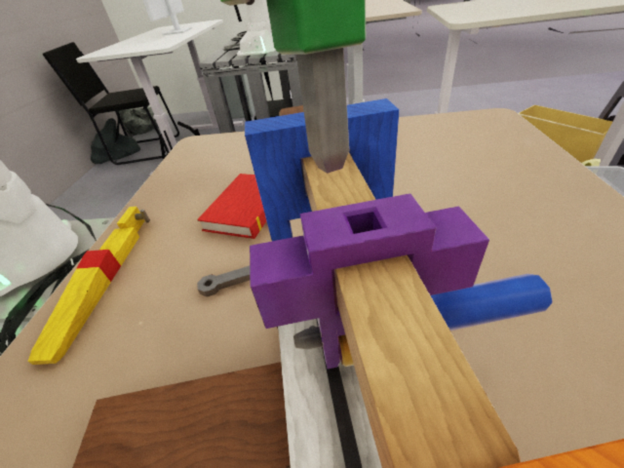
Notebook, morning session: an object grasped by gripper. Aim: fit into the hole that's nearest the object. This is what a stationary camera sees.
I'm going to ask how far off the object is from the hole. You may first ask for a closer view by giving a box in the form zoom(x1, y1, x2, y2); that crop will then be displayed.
zoom(250, 40, 500, 290)
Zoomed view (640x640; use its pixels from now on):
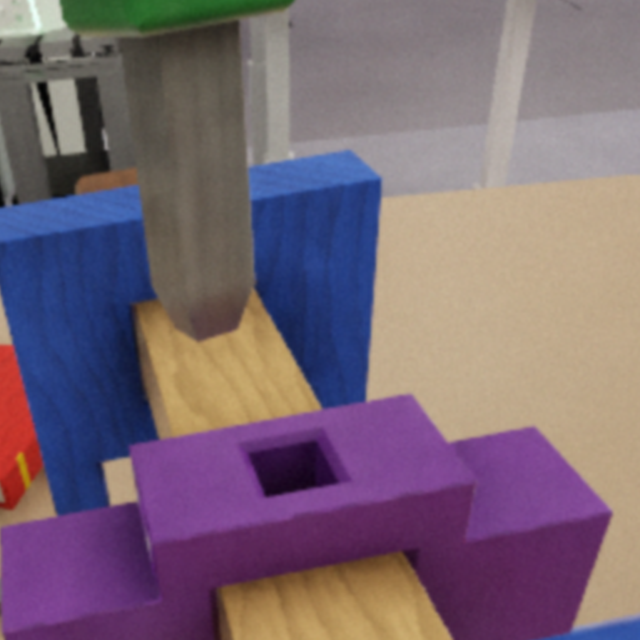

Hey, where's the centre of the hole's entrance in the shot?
[292, 461]

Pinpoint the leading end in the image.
[206, 330]

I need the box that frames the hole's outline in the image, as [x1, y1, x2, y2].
[242, 431, 345, 494]

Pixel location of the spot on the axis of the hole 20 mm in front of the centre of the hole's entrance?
[292, 302]

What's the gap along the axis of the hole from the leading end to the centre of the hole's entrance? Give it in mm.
16.1 mm

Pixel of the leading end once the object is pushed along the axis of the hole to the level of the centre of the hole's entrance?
[215, 450]

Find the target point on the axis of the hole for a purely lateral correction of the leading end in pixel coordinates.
[292, 337]

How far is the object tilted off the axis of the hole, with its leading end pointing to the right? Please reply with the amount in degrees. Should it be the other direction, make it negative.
1

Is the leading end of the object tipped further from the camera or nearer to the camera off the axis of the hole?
Nearer

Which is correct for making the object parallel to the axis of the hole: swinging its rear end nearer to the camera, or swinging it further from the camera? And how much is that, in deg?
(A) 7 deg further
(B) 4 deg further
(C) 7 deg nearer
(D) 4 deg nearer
C

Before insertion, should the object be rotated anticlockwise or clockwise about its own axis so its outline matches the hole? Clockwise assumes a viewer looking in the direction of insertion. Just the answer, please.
Clockwise

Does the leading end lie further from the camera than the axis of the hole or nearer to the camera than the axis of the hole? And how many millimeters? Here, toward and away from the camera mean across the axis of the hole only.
Further, 2.7 mm

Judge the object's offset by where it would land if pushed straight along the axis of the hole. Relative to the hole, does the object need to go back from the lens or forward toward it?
Forward toward the lens, 2.7 mm.

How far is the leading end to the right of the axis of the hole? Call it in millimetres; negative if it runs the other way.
-8.8
